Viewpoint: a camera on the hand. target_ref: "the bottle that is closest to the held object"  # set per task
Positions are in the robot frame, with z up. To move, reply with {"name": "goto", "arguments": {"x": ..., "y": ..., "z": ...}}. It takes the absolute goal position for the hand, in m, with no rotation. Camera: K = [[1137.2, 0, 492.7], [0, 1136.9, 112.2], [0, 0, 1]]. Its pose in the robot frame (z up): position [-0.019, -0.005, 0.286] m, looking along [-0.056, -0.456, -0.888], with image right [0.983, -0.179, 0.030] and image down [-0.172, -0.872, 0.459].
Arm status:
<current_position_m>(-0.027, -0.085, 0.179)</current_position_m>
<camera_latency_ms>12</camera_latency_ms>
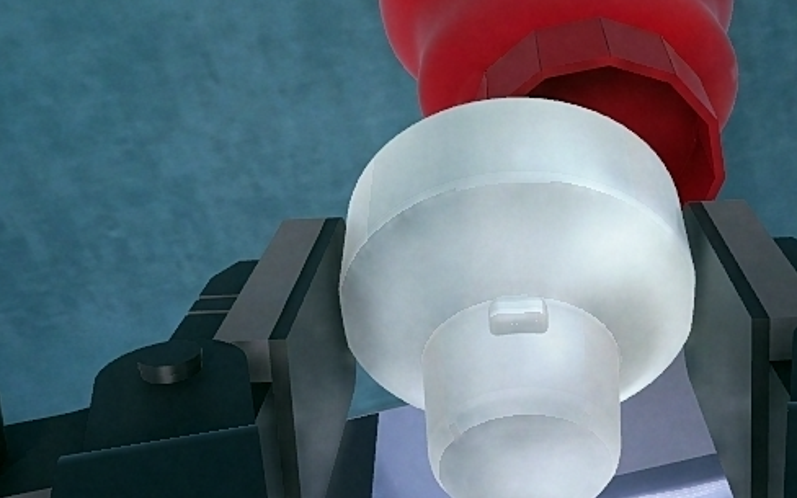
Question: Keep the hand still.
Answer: {"name": "goto", "arguments": {"x": -0.027, "y": -0.085, "z": 0.179}}
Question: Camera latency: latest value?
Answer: 12 ms
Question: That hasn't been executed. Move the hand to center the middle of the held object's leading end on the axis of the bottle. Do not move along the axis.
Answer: {"name": "goto", "arguments": {"x": -0.015, "y": -0.088, "z": 0.179}}
